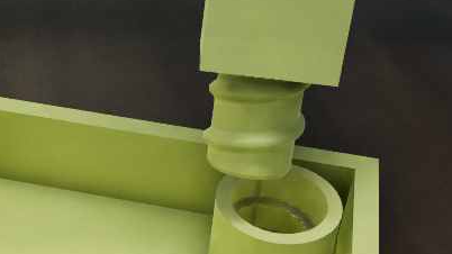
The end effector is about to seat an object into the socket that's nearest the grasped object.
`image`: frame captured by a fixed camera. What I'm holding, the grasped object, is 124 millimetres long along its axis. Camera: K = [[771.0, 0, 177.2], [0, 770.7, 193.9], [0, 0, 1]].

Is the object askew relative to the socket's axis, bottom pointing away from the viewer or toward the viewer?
toward

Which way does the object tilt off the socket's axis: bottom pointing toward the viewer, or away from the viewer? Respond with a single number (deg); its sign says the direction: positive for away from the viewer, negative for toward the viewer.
-17
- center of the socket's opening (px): (279, 200)
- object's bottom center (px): (248, 164)
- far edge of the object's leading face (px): (251, 150)
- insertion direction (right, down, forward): [-0.06, 0.76, 0.64]
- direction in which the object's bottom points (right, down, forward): [-0.11, 0.92, 0.39]
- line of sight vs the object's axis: 70 degrees
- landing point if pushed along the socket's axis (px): (243, 196)
